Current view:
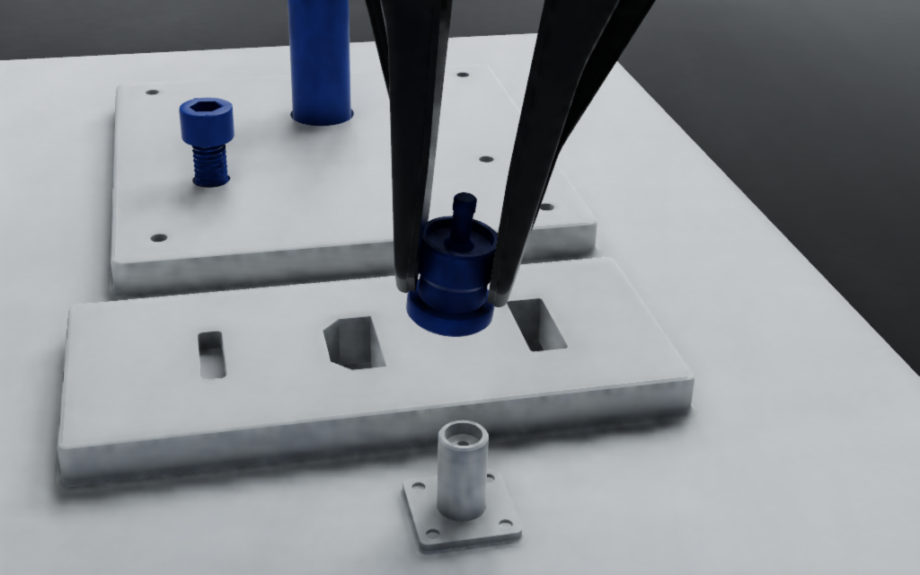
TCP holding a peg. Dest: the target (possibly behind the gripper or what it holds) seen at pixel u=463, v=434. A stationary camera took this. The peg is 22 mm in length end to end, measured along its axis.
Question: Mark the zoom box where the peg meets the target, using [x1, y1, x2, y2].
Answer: [260, 125, 710, 575]
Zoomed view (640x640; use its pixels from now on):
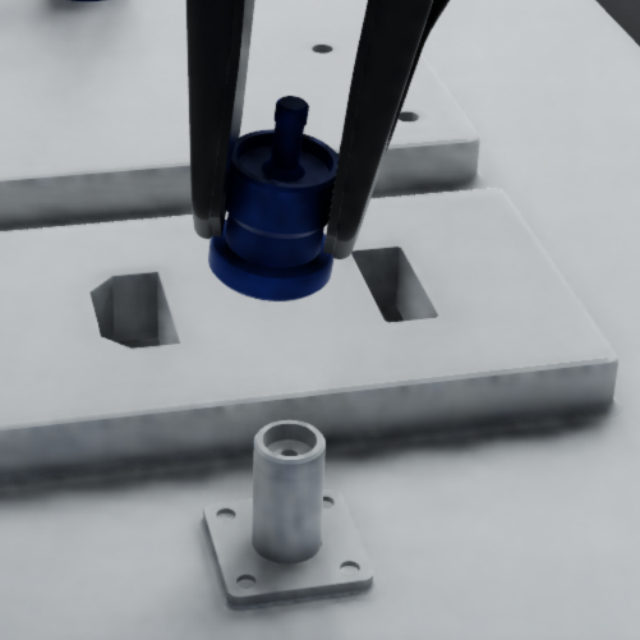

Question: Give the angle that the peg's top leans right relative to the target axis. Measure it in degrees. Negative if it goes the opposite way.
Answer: 6

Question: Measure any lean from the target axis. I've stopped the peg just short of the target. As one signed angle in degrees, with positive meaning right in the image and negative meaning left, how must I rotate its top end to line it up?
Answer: -6°

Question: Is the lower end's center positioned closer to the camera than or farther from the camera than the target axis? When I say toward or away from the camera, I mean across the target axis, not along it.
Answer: farther

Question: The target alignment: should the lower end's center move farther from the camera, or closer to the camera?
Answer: closer

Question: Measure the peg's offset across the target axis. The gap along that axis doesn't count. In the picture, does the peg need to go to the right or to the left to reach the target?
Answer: It needs to go to the right.

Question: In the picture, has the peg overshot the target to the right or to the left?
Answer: It has overshot to the left.

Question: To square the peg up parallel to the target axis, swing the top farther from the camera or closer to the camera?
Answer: farther

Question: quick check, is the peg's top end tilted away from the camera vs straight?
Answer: no
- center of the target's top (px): [289, 439]
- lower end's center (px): [269, 267]
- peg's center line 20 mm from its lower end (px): [291, 115]
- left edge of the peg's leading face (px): [207, 260]
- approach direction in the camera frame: [-0.02, 0.87, 0.50]
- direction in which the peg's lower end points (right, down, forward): [-0.12, 0.83, 0.54]
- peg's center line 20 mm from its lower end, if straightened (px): [273, 109]
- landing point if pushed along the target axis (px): [266, 398]
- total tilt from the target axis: 6°
